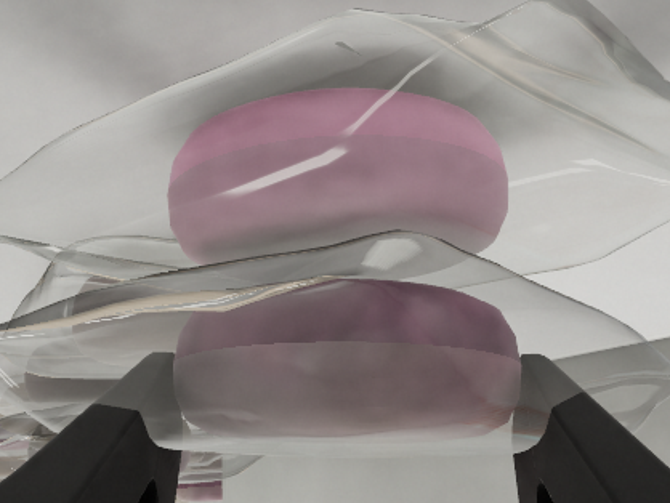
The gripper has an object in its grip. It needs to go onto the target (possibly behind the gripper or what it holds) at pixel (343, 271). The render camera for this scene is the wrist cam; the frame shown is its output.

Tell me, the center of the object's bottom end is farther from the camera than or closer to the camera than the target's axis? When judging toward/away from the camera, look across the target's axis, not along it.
farther
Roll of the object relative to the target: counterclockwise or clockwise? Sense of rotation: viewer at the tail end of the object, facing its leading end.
clockwise
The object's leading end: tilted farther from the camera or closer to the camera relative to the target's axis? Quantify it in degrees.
0.1 degrees farther
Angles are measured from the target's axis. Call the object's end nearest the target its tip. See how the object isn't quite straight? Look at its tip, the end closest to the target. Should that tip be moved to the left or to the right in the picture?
Left
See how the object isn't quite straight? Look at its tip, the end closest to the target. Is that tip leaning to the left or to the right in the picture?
Right
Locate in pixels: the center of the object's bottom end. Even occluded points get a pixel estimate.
(349, 293)
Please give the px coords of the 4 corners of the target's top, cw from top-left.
(47, 277), (381, 178), (615, 266), (322, 323)
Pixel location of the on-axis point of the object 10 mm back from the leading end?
(349, 376)
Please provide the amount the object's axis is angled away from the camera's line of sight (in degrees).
78.2
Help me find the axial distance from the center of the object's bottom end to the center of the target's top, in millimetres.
1.3
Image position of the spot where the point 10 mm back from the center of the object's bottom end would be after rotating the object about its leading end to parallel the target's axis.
(353, 376)
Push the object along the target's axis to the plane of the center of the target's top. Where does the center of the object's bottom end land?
(348, 283)
